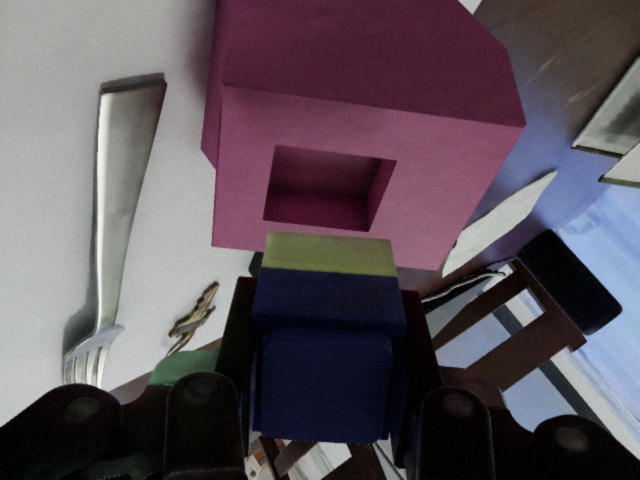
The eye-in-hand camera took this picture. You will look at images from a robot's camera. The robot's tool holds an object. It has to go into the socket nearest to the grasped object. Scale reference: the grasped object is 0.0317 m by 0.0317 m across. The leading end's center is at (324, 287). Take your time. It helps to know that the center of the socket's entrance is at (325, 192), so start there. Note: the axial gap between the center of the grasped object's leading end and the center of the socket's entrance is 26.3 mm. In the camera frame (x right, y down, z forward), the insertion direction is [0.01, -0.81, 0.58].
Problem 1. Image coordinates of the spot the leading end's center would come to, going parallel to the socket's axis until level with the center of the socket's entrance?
(325, 210)
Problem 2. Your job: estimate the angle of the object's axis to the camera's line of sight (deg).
31 degrees
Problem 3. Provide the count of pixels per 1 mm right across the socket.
3.5
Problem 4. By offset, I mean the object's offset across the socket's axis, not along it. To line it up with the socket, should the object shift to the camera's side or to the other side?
the camera's side
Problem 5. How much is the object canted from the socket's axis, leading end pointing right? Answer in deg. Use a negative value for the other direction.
0
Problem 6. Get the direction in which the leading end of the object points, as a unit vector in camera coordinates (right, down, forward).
[0.01, -0.44, 0.90]
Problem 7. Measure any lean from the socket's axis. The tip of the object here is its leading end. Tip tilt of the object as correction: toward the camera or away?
As correction, the tip should be tilted 28° toward the camera.
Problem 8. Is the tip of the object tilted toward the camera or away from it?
away
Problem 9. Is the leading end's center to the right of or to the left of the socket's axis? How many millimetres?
Left, 0.2 mm
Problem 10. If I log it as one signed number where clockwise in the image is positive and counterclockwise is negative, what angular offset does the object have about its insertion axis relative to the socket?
-6°
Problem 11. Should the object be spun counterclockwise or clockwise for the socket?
Clockwise
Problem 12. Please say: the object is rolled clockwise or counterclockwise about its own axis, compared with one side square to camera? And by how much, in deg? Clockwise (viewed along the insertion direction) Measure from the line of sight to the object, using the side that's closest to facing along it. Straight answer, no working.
Clockwise, 4 degrees
